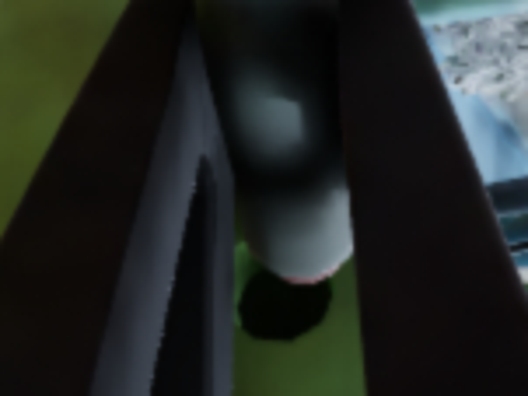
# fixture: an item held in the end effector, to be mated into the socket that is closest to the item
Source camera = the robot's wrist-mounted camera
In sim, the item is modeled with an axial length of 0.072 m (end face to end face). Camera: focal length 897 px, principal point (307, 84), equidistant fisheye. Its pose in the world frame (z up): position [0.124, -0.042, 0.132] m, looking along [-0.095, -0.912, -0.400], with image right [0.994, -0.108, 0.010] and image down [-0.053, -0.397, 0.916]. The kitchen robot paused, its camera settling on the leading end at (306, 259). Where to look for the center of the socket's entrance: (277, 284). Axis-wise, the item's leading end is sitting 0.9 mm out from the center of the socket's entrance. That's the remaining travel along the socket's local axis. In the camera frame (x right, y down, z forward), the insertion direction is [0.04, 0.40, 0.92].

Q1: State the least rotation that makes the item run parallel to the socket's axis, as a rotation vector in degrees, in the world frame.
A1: [14, -1, -2]

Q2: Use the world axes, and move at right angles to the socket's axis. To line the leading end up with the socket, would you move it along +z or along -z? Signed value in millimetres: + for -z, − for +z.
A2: -3

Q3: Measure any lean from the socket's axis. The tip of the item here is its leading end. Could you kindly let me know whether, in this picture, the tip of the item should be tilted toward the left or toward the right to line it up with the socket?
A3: The tip should be tilted toward the left.

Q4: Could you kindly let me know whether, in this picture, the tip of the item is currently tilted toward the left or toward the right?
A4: The tip is tilted toward the right.

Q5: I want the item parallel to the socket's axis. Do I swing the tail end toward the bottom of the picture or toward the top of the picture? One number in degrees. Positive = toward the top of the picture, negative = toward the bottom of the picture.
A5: -13.8

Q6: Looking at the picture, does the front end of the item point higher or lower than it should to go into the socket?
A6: lower

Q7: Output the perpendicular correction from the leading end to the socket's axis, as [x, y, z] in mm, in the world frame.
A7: [-3.2, 0.2, 2.6]

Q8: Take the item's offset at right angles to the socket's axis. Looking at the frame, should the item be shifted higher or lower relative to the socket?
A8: Lower

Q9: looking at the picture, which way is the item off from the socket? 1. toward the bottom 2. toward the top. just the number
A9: 2
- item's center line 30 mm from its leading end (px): (281, 92)
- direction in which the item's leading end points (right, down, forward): [0.07, 0.61, 0.79]
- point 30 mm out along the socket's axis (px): (250, 211)
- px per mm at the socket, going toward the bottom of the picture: 9.0
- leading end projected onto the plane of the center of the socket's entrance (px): (306, 261)
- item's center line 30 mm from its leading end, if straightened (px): (291, 174)
